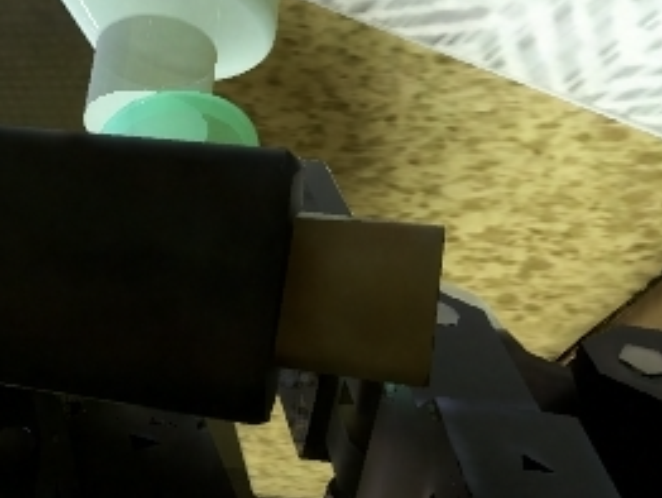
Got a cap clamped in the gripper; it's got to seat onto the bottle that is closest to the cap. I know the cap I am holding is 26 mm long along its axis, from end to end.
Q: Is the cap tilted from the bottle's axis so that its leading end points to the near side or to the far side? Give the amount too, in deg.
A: far side, 16 degrees
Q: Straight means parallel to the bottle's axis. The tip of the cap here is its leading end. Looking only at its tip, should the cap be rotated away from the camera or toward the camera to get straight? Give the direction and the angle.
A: Toward the camera, 16°
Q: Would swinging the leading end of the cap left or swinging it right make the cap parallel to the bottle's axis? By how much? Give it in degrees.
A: right, 10 degrees
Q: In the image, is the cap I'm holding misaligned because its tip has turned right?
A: No
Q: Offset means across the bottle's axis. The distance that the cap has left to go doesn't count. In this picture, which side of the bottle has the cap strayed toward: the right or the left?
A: It has strayed toward the right.
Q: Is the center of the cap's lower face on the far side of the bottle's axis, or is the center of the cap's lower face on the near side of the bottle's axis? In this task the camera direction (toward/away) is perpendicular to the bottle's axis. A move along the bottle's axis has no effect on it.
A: near side
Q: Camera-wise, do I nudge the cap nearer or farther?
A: farther
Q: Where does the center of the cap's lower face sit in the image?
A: [175, 151]
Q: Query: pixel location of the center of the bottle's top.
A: [145, 125]
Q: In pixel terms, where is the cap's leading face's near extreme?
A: [180, 88]
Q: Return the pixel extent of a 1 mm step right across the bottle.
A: 7.1
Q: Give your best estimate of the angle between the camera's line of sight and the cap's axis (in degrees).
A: 43 degrees
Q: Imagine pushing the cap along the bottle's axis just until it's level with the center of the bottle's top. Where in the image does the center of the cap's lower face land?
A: [179, 118]
